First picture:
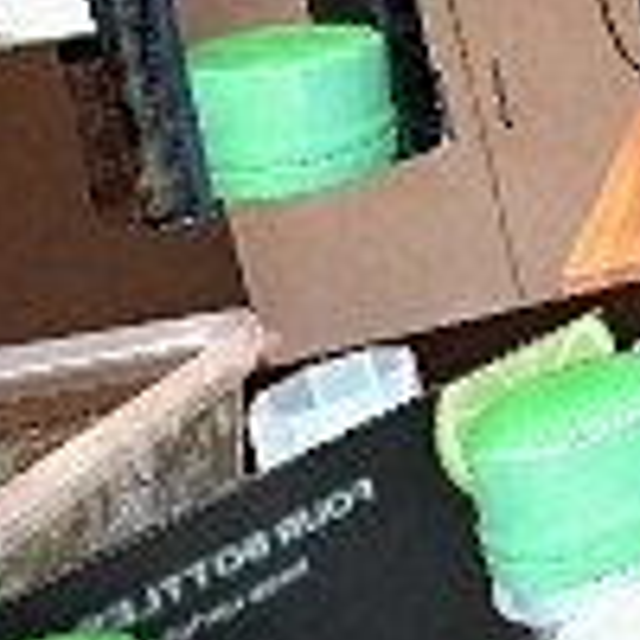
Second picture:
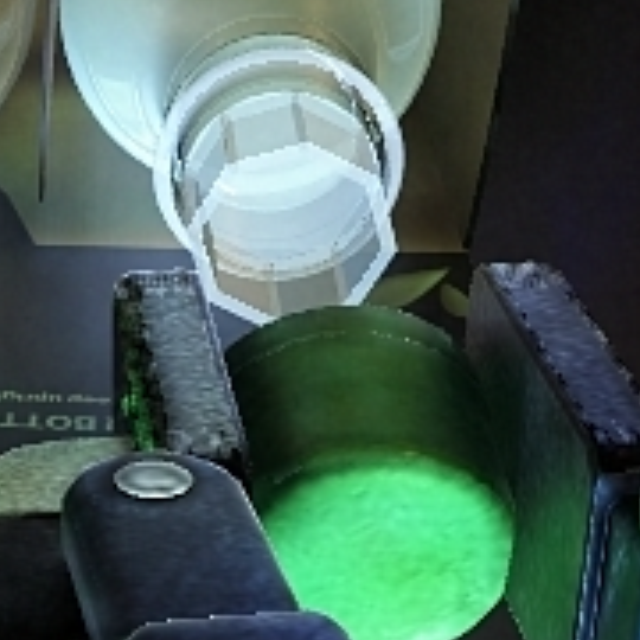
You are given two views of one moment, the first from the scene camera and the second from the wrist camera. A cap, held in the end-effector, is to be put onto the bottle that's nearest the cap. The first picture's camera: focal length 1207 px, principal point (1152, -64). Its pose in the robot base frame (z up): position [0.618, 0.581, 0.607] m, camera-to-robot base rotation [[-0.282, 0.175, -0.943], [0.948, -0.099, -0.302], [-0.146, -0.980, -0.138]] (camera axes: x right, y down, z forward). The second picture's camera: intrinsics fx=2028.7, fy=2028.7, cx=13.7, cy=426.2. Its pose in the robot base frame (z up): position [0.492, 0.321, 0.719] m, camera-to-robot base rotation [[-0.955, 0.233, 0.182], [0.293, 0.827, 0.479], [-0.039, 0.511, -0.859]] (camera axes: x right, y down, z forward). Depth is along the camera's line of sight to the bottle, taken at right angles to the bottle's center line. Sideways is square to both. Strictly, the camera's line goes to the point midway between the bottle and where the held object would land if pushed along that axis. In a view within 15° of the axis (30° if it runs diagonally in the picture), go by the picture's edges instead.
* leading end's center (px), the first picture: (290, 164)
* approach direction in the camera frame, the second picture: [0.04, -0.51, 0.86]
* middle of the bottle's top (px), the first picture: (331, 381)

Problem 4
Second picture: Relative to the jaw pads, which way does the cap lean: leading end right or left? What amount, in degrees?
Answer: 0°
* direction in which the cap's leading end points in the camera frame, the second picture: [-0.02, -0.64, 0.77]
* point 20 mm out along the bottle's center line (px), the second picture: (308, 335)

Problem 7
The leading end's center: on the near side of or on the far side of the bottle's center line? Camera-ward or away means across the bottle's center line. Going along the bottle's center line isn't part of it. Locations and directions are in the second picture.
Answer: far side

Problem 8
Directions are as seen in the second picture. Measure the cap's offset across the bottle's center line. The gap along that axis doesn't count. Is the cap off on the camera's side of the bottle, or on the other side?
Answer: the other side
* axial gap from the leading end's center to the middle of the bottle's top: 32.6 mm
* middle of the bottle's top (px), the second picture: (291, 239)
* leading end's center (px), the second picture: (332, 424)

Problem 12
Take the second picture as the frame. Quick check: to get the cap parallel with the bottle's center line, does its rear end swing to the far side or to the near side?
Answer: near side
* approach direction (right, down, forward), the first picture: [0.15, 0.98, 0.14]
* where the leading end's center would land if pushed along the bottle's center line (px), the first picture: (346, 379)
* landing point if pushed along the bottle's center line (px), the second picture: (301, 256)
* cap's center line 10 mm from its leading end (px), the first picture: (283, 96)
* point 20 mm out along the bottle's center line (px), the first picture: (298, 251)
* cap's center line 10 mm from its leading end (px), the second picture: (350, 503)

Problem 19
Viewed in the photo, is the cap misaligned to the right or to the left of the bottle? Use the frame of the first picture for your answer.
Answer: Right

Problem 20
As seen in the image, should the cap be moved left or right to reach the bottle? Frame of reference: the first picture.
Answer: Left
